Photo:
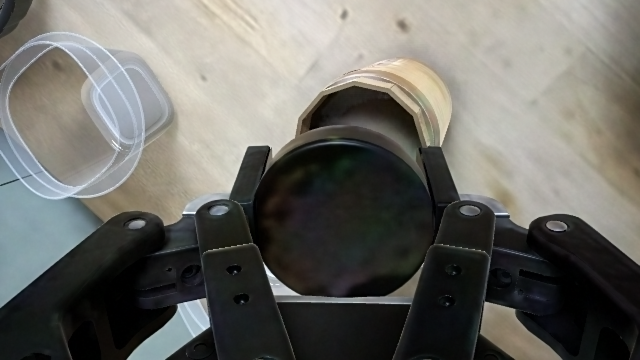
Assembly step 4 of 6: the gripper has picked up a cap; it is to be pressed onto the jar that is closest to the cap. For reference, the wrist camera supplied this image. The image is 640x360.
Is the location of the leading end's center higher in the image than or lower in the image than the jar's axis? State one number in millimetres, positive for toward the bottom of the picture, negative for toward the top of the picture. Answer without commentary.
11.8
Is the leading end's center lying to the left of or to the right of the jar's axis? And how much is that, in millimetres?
left, 0.2 mm
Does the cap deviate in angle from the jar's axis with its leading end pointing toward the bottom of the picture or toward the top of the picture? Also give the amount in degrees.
up, 6.4 degrees
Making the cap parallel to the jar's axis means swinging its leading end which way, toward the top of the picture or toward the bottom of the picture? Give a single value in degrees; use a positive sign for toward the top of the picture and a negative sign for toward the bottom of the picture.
-6.4
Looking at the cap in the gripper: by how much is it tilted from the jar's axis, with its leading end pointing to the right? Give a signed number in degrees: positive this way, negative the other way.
-10.5
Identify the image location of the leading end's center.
[343, 205]
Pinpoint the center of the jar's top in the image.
[358, 149]
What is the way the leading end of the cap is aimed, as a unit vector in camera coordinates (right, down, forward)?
[0.07, -0.38, 0.92]
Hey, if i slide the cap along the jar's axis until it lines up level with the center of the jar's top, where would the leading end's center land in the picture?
[357, 185]
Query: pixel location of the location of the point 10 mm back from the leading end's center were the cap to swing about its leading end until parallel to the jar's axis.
[335, 216]
